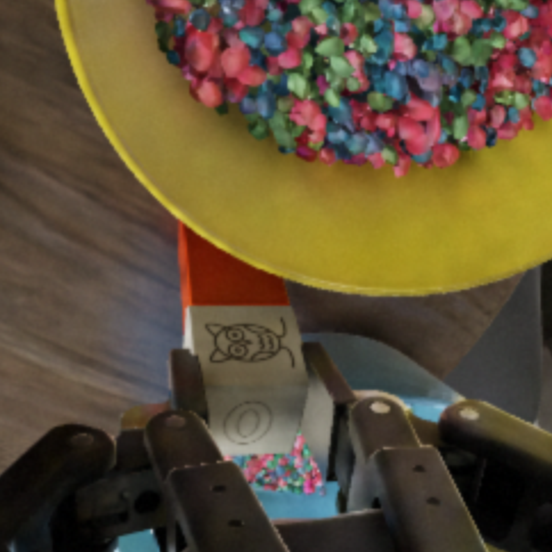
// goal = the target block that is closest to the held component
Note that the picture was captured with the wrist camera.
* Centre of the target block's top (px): (236, 342)
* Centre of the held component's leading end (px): (234, 342)
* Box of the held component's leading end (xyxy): [180, 303, 292, 377]
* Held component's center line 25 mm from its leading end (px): (245, 409)
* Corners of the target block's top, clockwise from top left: (189, 306), (291, 304), (278, 373), (186, 376)
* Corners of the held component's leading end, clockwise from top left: (186, 304), (292, 303), (276, 376), (180, 377)
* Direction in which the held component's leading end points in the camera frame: [-0.04, -0.63, 0.77]
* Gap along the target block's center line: 1.7 mm
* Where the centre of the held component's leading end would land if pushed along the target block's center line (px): (233, 338)

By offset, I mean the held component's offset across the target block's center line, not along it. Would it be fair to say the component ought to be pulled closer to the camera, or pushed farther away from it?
pushed

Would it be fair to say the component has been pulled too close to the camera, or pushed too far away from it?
pulled

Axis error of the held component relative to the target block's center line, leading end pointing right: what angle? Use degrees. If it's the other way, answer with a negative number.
-1
